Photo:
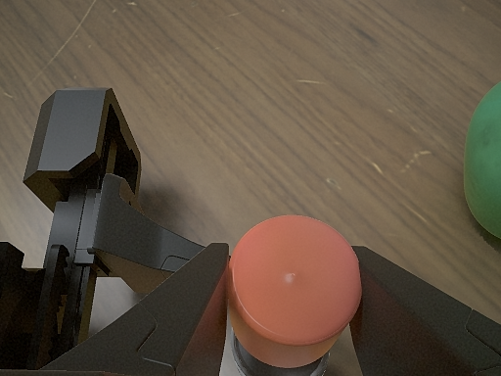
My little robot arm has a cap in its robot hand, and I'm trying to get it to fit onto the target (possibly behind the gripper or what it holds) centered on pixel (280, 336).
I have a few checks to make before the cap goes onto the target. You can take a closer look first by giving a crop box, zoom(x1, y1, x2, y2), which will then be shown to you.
zoom(190, 146, 420, 376)
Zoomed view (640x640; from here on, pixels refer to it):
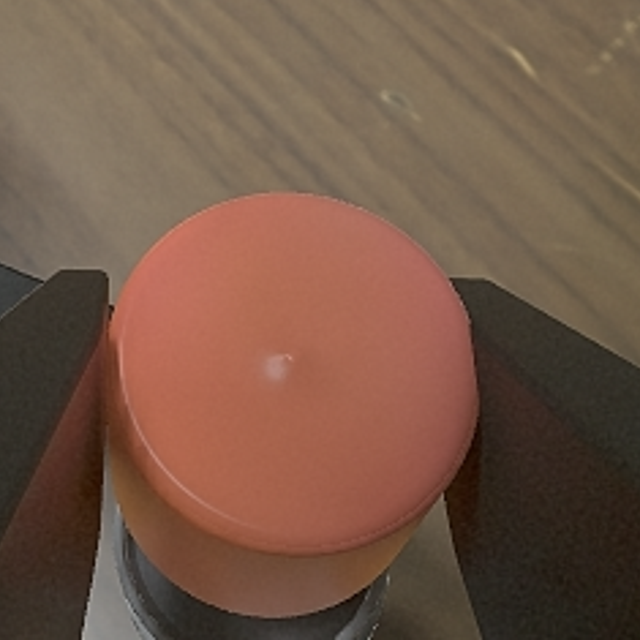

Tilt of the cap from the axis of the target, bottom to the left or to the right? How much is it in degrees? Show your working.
Bottom at [266, 451]
20 mm back along its center line: [288, 378]
If it were straight, that would be at [265, 396]
The difference has a component of 22.9 px to the right
At about 13.62 px/mm, that's 22.9 / 13.62 = 1.7 mm
Its rear end leans asin(1.7 / 20) = 5° that way, so its bottom points to the left
So: 5 deg left

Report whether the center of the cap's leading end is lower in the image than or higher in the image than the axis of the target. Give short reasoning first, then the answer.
Bottom at [266, 451], target at [251, 530]
Gap along the axis ≈ 4.3 mm
Pushed straight on, it lands at [267, 461]
Its miss has a component of 68.3 px toward the top of the picture
Scale that way ≈ 11.53 px/mm
Offset = 68.3 / 11.53 = 5.9 mm
So: Higher

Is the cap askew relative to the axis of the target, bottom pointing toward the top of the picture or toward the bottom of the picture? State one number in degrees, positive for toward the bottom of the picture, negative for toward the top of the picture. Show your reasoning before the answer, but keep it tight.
Bottom at [266, 451]
20 mm back along its center line: [288, 378]
If it were straight, that would be at [265, 396]
The difference has a component of 17.8 px toward the top of the picture
At about 13.45 px/mm, that's 17.8 / 13.45 = 1.3 mm
Its rear end leans asin(1.3 / 20) = 4° that way, so its bottom points toward the bottom of the picture
So: 4
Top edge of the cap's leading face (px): [261, 303]
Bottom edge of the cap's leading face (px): [273, 618]
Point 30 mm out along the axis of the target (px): [244, 463]
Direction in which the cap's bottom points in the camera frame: [-0.01, 0.49, 0.87]
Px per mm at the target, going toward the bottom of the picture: 11.8
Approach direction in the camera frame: [0.07, 0.43, 0.90]
